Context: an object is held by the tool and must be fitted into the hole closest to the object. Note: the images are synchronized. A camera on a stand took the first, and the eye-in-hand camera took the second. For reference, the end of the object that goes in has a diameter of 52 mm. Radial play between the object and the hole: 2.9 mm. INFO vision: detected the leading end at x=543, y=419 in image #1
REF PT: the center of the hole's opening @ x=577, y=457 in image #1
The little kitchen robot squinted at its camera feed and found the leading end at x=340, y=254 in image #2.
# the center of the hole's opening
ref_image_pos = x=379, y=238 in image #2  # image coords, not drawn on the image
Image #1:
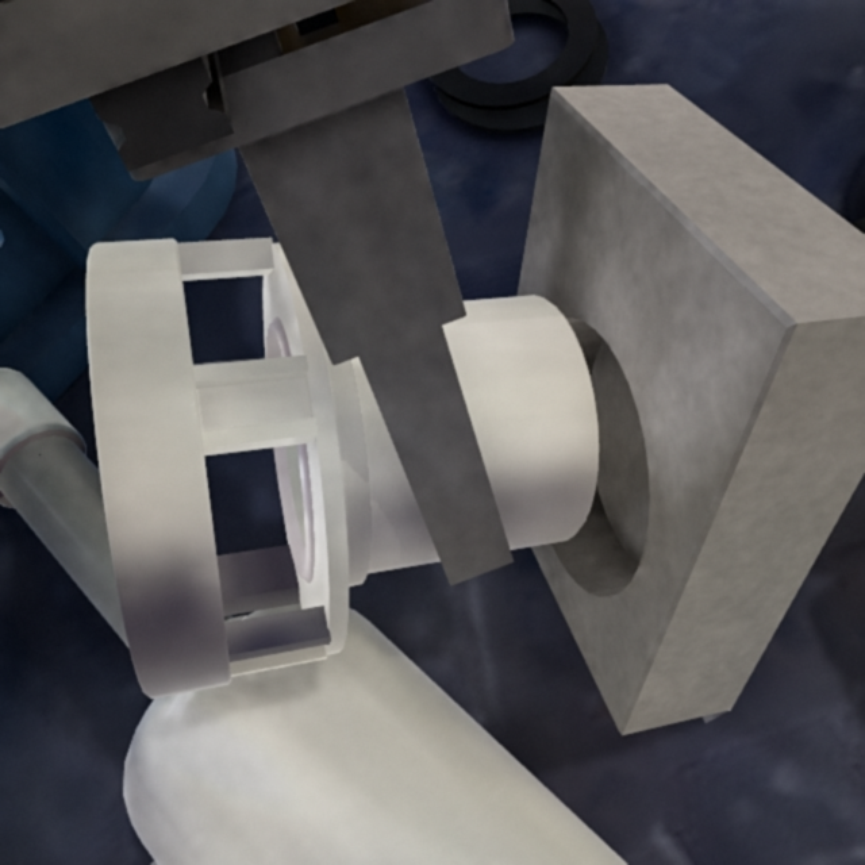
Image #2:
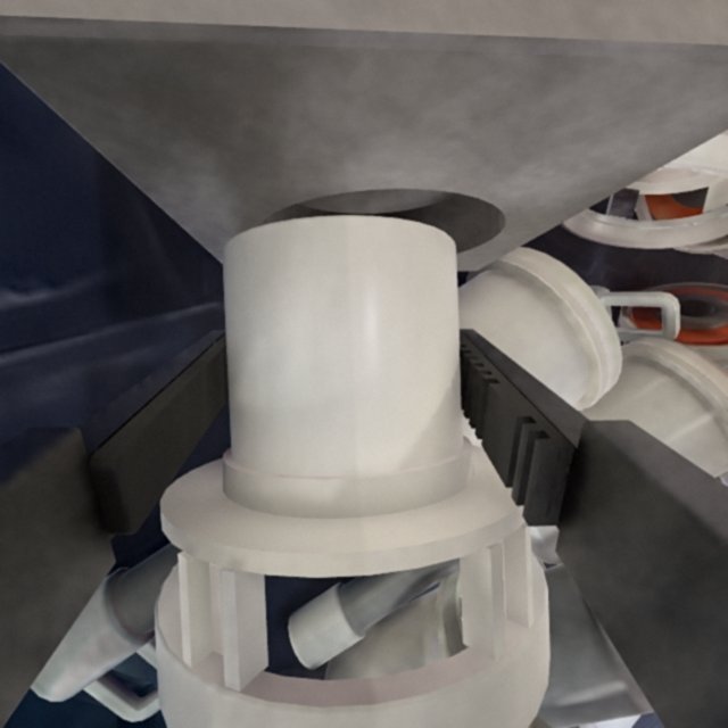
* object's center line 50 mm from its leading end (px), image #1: x=307, y=448
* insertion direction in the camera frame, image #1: [0.96, -0.12, 0.26]
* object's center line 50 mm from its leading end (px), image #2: x=349, y=469
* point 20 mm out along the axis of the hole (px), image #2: x=382, y=321
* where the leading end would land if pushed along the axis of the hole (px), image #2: x=340, y=235
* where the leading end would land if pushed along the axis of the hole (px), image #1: x=563, y=416

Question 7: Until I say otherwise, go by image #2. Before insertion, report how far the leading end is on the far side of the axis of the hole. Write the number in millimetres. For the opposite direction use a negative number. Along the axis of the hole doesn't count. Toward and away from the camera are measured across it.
-4

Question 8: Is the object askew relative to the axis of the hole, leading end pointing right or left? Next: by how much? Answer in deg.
0°

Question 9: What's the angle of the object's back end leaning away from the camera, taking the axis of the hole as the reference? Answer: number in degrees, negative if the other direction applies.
0

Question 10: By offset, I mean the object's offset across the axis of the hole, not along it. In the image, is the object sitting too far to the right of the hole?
No

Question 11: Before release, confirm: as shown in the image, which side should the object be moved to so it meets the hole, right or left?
Right
